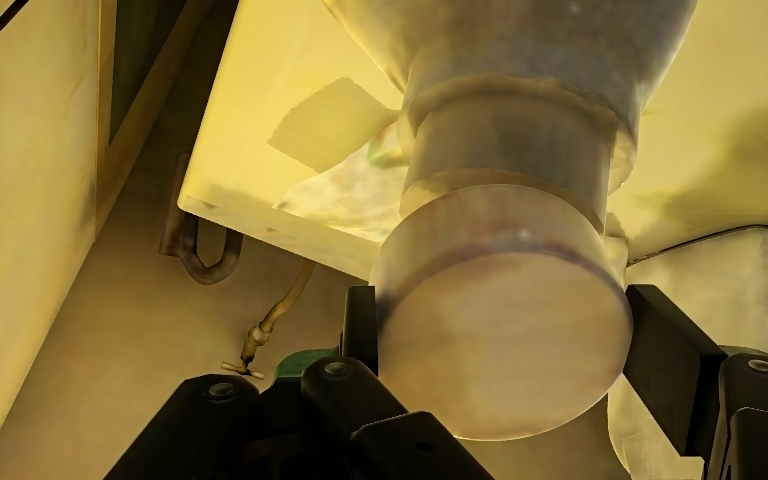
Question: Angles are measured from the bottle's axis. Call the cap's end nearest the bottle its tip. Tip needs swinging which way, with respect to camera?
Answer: Toward the camera.
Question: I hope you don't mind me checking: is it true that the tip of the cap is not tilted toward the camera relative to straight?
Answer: Yes
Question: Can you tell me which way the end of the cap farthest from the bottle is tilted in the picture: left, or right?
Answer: Right
